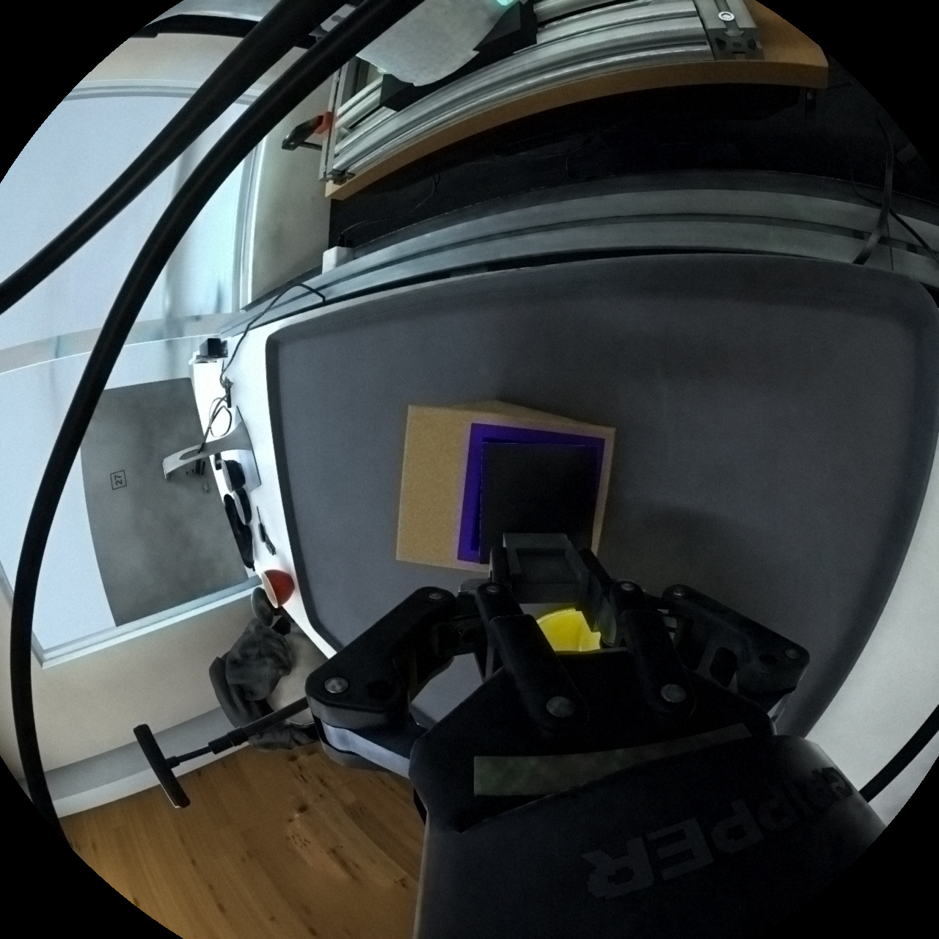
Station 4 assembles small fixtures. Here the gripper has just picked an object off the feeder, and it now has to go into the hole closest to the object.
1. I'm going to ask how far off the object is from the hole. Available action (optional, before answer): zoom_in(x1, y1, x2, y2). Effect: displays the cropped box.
zoom_in(450, 390, 660, 600)
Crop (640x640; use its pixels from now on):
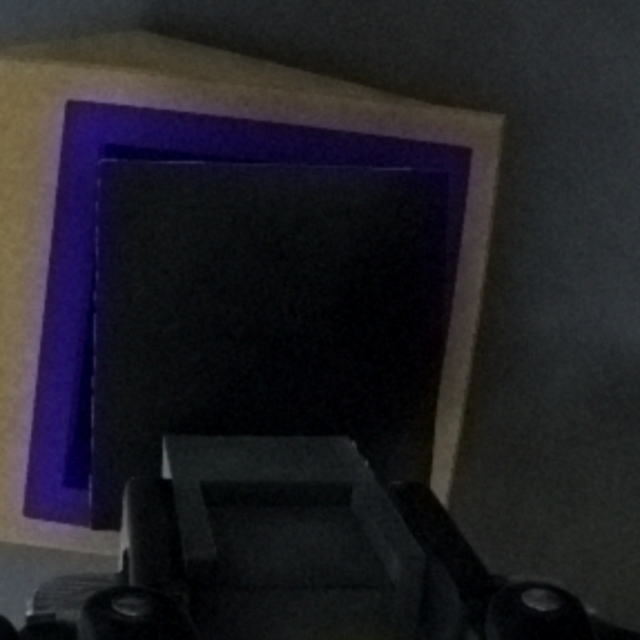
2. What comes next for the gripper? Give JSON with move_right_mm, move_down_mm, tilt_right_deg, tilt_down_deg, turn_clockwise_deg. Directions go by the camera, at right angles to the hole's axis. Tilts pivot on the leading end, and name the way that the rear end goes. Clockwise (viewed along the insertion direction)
{"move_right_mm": -2.2, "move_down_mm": 1.3, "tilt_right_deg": -3, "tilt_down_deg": -4, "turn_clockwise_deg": 5}
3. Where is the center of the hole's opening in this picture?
(247, 339)
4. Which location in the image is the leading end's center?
(267, 346)
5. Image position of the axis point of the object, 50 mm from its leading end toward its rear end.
(325, 444)
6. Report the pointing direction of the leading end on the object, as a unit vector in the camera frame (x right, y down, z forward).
[0.03, -0.16, 0.99]
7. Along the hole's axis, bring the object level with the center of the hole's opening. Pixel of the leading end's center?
(259, 331)
